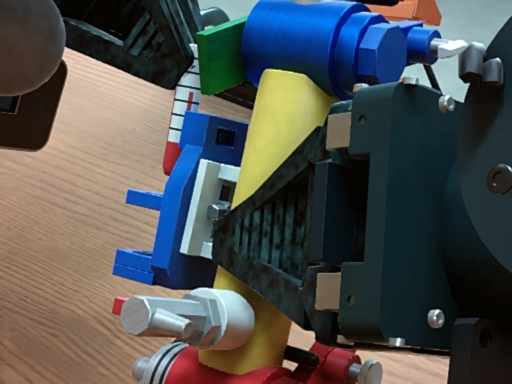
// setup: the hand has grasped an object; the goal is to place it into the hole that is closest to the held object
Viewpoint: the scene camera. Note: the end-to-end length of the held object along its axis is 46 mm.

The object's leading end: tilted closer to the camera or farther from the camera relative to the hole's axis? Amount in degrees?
Farther, 3 degrees
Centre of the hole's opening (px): (158, 194)
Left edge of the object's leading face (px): (162, 174)
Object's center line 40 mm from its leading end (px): (193, 62)
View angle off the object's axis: 86 degrees
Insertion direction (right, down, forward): [-0.20, 0.98, 0.02]
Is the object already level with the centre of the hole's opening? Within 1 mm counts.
No
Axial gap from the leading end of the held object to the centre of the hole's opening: 7.2 mm
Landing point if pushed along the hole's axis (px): (169, 196)
